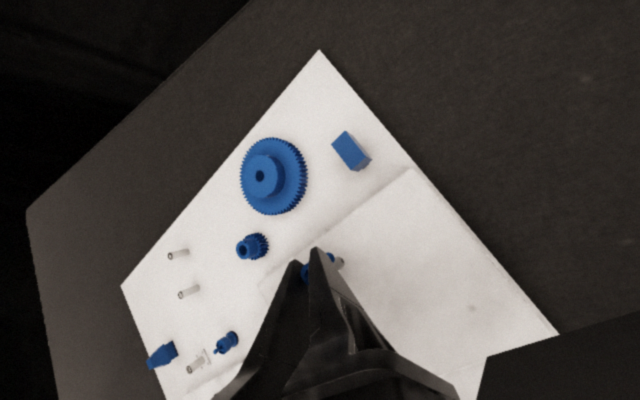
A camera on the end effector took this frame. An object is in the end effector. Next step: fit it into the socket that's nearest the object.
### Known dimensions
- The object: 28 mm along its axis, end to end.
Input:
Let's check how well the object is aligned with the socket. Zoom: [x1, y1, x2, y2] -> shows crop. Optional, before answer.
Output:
[290, 180, 390, 280]
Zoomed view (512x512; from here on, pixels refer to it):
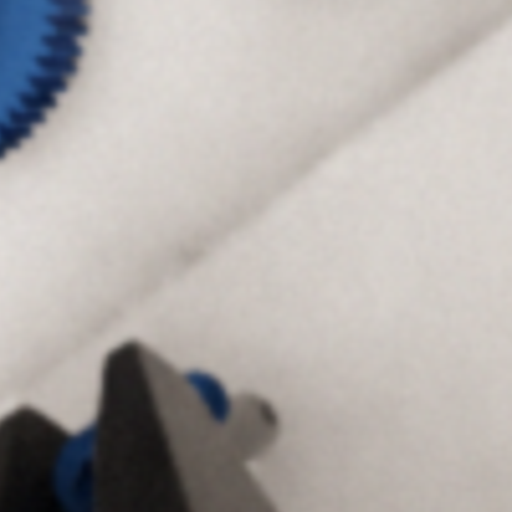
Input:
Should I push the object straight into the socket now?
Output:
Not yet. Swing the object's rear end 3° left and 3° toward the top of the picture, pivoting on its leading end. Shift the object 2.9 mm right and 5.5 mm toward the bottom of the picture. Then push it straight in.
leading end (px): [199, 400]
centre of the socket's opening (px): [247, 425]
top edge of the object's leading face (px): [199, 369]
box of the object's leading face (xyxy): [169, 369, 230, 432]
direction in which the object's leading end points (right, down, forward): [0.39, -0.10, 0.92]
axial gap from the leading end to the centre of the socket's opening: 9.1 mm
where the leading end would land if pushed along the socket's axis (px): [226, 382]
